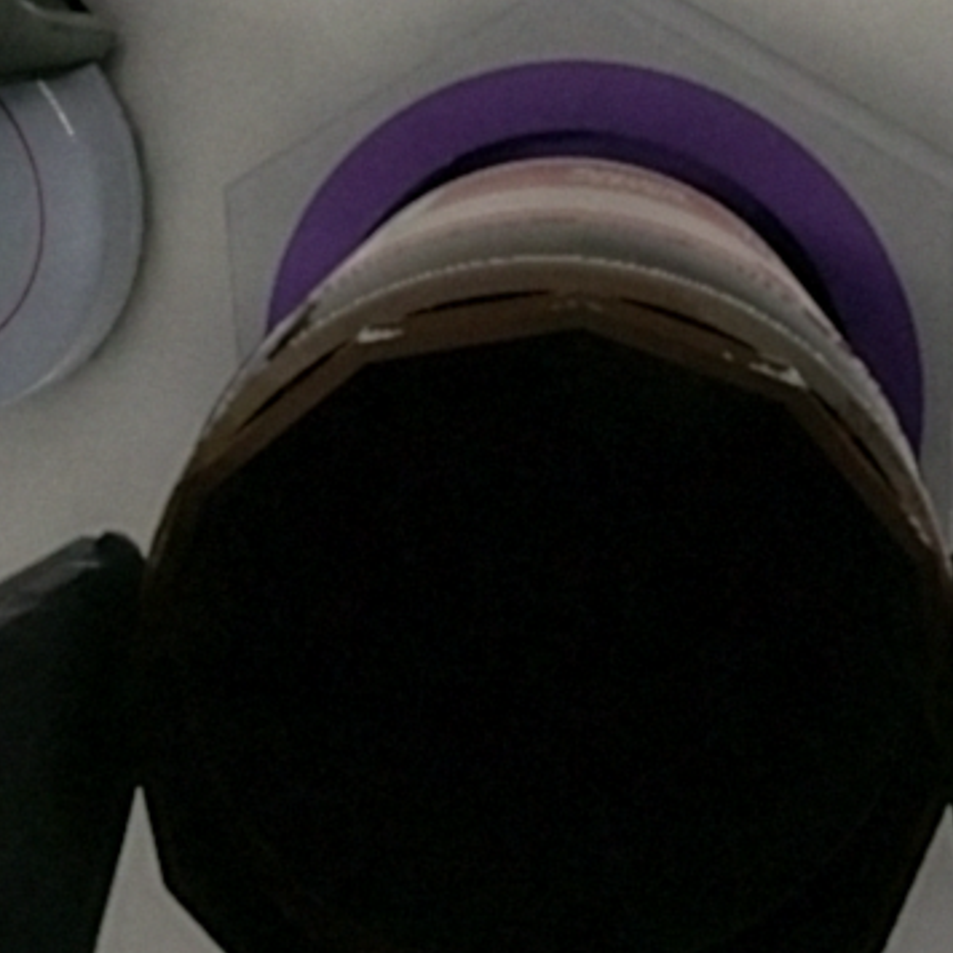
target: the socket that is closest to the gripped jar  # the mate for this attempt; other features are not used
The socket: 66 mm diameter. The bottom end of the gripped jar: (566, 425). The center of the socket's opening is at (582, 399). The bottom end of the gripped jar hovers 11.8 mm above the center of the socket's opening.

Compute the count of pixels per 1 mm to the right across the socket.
8.0
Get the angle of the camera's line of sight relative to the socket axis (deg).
20
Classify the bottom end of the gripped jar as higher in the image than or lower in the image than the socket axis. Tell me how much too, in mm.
0.4 mm higher
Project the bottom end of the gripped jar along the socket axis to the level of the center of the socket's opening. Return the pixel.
(586, 396)
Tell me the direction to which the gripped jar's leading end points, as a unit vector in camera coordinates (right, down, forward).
[0.00, -0.19, 0.98]
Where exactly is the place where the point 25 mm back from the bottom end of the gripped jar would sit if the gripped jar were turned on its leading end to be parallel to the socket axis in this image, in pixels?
(515, 495)
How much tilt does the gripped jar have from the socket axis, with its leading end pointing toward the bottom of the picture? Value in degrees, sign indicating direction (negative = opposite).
6
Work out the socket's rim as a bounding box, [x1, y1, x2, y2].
[323, 129, 854, 649]
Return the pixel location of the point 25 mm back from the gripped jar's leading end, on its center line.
(562, 474)
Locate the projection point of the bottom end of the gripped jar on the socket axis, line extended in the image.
(561, 428)
